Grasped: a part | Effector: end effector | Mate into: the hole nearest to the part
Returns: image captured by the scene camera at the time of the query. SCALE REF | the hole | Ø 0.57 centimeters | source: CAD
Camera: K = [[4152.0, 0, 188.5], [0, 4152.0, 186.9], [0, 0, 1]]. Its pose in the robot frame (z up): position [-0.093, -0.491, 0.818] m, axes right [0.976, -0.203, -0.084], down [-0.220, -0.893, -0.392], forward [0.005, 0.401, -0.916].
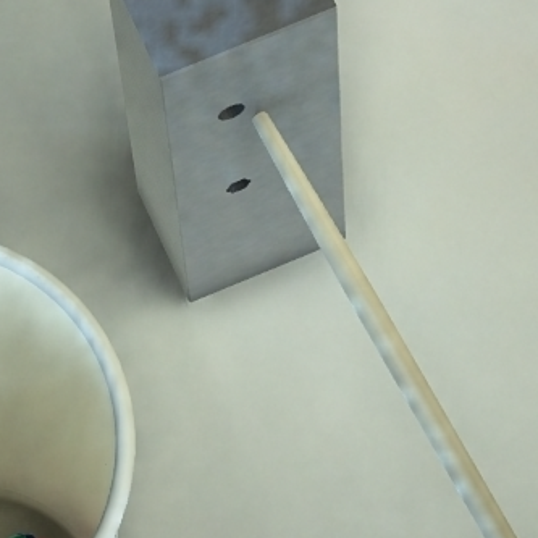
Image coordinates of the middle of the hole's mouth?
[231, 112]
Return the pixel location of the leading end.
[258, 116]
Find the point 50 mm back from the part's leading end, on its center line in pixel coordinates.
[374, 317]
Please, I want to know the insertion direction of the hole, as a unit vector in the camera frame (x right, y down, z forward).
[-0.39, -0.83, 0.39]
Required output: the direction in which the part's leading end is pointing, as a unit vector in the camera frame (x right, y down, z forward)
[-0.43, -0.77, 0.47]
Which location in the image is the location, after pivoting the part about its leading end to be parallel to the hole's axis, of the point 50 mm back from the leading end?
[363, 333]
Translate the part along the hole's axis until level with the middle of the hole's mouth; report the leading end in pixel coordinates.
[256, 110]
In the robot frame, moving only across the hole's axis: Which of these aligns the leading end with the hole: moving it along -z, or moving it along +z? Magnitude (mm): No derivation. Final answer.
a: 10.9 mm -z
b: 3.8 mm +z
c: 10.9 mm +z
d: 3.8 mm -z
b
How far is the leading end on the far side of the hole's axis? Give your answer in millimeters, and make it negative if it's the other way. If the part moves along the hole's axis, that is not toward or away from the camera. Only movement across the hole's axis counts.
4.3
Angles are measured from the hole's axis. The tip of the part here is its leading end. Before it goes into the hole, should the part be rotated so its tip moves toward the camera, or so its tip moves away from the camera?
It should be rotated so its tip moves toward the camera.
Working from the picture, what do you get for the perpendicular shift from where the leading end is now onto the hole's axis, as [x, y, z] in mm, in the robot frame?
[-4.9, -1.0, 3.8]
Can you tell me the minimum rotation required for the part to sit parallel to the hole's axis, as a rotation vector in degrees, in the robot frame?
[5, 1, -3]
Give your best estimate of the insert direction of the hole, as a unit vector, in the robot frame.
[-0.19, 0.98, 0.00]
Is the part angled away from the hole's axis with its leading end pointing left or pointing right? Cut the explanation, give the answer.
left
